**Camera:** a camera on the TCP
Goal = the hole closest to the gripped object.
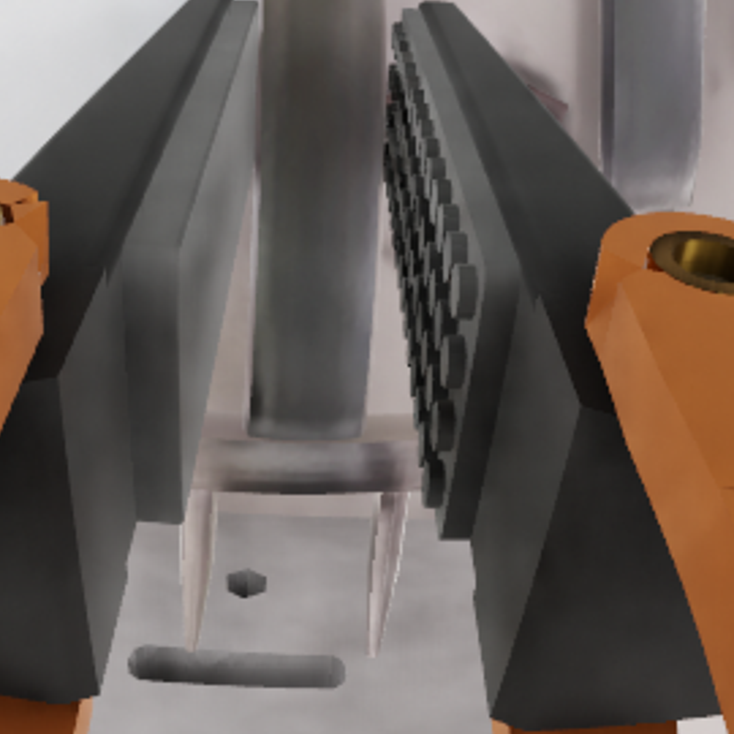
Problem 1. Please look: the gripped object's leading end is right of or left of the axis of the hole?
right
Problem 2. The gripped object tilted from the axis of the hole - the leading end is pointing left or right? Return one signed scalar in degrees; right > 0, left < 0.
-1
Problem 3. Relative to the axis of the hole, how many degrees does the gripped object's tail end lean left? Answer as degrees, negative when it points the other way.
-1
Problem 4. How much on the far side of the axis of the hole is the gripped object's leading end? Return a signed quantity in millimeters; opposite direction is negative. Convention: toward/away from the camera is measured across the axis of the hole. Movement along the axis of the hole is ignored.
-1
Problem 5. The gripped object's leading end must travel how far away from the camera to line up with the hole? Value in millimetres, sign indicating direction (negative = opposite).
1
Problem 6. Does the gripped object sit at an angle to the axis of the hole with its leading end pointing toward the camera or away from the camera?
toward
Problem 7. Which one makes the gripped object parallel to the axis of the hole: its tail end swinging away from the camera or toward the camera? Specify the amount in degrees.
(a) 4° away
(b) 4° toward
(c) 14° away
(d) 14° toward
d
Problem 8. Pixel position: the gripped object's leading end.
(281,654)
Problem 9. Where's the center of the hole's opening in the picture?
(236,669)
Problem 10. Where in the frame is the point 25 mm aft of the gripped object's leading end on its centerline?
(291,489)
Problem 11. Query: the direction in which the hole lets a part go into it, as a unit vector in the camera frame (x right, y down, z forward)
[-0.02, 0.96, 0.27]
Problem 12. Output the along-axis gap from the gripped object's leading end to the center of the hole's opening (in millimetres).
4 mm
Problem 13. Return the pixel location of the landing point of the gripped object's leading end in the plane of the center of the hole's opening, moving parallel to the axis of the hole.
(281,673)
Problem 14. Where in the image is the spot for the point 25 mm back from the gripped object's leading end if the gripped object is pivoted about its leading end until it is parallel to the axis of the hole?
(286,513)
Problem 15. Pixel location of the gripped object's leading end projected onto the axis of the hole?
(236,650)
